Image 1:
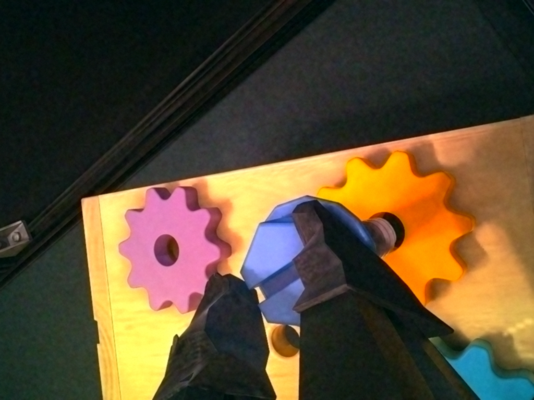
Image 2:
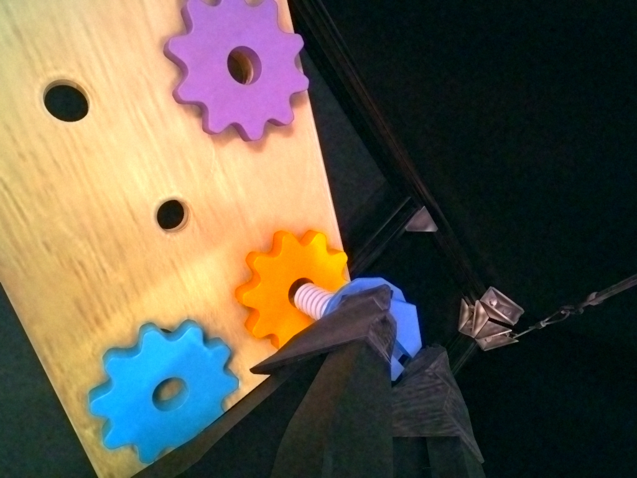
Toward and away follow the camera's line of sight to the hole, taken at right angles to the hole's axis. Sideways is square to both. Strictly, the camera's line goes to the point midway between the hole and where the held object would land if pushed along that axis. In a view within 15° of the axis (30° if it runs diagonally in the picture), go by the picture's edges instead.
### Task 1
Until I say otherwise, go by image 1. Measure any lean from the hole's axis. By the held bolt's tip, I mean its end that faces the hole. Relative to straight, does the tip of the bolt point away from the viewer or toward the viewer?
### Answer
toward

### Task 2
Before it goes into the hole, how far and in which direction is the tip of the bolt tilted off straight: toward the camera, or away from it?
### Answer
5° toward the camera

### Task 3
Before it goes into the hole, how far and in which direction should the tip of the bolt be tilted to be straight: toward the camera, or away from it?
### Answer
5° away from the camera

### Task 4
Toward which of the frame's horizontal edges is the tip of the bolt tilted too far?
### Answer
Toward the top edge
